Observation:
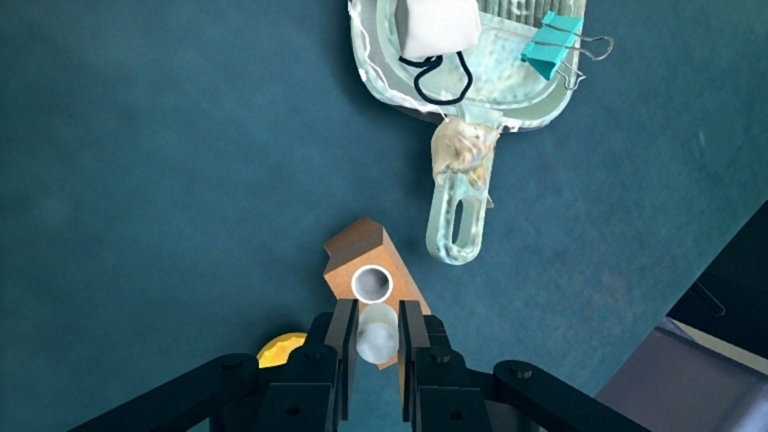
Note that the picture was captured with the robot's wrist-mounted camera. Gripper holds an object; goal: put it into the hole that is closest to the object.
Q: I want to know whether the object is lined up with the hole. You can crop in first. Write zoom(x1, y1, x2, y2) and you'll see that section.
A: zoom(310, 210, 450, 350)
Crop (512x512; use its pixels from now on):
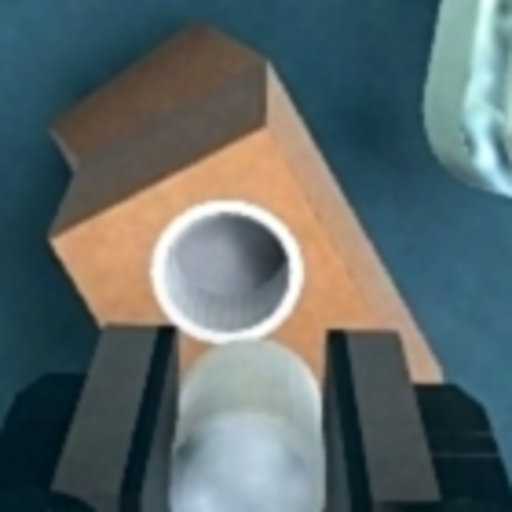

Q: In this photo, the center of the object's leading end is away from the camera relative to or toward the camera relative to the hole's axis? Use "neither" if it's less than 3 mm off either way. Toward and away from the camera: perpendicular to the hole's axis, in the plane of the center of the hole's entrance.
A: neither

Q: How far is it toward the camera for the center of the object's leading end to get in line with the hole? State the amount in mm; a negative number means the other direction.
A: 1.6

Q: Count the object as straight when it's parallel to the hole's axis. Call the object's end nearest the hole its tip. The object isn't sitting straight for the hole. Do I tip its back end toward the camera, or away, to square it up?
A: Away

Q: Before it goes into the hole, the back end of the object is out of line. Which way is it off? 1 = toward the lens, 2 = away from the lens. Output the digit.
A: 1

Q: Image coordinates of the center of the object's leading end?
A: (249, 402)

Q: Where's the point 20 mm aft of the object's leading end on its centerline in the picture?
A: (247, 485)

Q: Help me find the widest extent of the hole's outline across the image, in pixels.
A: 127 px

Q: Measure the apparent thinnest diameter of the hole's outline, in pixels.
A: 119 px

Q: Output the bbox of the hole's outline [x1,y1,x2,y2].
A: [164, 212, 289, 332]

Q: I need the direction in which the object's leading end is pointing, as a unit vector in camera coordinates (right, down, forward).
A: [0.00, -0.15, 0.99]

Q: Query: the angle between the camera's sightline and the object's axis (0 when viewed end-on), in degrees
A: 22°

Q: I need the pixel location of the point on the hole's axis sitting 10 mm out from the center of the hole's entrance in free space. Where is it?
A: (224, 303)

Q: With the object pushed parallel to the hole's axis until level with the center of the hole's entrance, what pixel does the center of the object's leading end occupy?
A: (253, 286)
